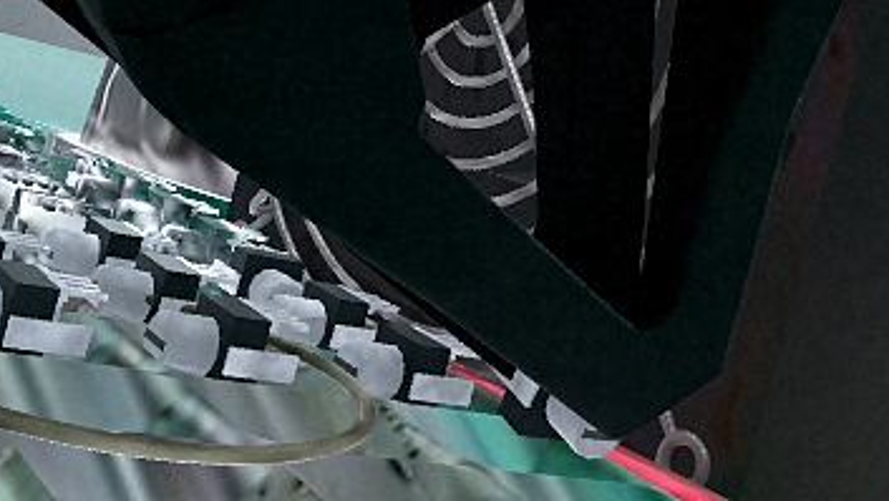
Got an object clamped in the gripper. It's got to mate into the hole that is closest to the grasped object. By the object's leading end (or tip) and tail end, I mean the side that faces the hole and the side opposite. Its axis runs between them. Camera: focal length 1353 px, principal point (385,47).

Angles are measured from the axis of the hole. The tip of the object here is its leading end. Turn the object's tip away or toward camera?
toward

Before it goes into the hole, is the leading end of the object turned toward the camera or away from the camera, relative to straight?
away

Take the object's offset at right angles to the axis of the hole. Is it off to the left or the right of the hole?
right

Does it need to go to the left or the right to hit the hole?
left

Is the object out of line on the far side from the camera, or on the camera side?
On the far side from the camera, 3 mm.

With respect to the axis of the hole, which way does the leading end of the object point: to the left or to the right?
left

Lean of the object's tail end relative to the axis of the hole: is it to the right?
yes

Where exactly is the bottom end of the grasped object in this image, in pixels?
(542,426)

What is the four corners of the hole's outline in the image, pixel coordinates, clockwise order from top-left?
(382,403), (547,424), (649,485), (474,467)

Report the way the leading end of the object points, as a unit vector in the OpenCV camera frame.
[-0.37, 0.91, 0.20]

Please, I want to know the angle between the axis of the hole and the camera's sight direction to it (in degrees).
77

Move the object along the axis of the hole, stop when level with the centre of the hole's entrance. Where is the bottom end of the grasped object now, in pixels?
(536,445)
